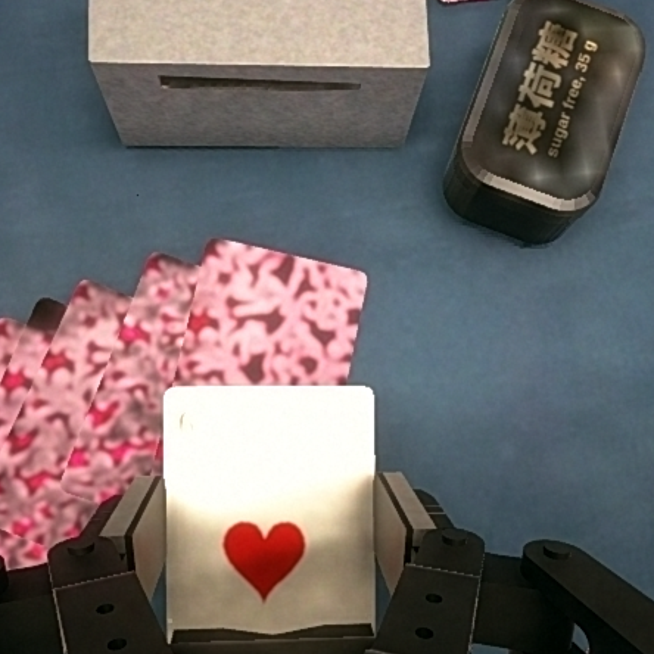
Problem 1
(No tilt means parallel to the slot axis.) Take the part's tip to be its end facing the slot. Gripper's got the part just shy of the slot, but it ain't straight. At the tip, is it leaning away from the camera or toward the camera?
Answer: Toward
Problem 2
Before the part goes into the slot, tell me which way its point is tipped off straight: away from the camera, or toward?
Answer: Toward
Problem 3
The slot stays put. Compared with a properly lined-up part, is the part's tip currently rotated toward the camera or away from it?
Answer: The tip is rotated 8° toward the camera.
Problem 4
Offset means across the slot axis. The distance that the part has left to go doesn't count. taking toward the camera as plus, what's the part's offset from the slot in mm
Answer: +10.3 mm
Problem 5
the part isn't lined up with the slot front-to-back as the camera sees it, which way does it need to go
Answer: back, away from the camera
